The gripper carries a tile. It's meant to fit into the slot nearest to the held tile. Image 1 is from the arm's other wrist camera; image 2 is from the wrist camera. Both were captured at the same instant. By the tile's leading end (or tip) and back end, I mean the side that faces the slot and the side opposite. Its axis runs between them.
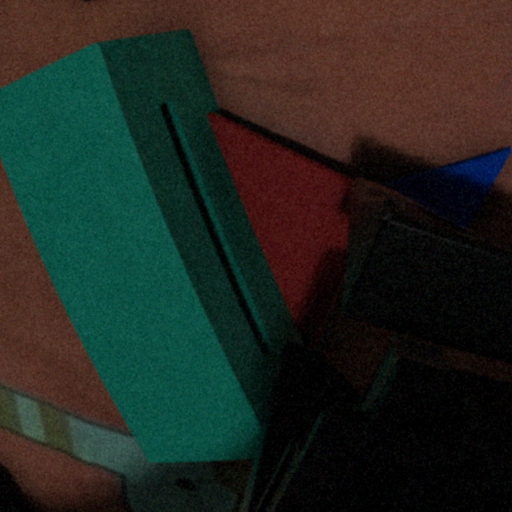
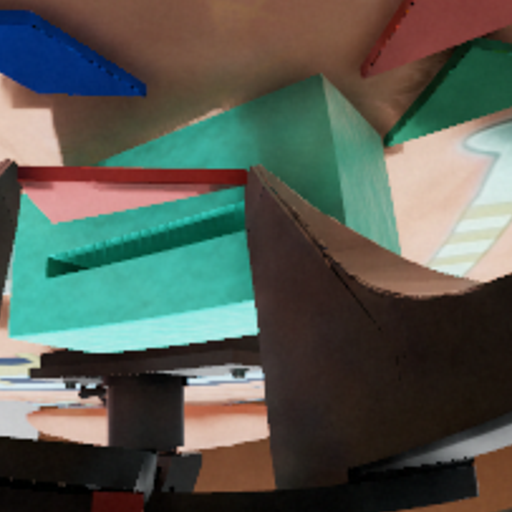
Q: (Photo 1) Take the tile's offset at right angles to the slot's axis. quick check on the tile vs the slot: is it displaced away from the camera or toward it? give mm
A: away from the camera, 11.7 mm
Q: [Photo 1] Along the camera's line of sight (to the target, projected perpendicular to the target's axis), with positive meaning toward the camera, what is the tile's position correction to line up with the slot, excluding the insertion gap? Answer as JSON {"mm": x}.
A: {"mm": 11.7}
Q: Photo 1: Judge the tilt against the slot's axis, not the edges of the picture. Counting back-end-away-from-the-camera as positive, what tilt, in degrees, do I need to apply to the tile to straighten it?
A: 7 degrees
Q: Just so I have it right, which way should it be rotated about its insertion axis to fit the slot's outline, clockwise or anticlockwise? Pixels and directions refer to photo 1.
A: Anticlockwise
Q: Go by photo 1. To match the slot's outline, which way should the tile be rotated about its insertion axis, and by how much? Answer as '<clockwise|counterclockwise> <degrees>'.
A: counterclockwise 7
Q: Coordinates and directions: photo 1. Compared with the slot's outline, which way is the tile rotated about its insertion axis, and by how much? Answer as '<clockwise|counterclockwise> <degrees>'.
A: clockwise 7
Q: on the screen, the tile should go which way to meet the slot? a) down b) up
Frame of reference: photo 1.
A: b
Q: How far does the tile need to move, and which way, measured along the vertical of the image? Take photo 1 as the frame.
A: 2.2 mm toward the top
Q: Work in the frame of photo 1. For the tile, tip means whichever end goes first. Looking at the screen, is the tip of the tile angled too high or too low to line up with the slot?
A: Too low
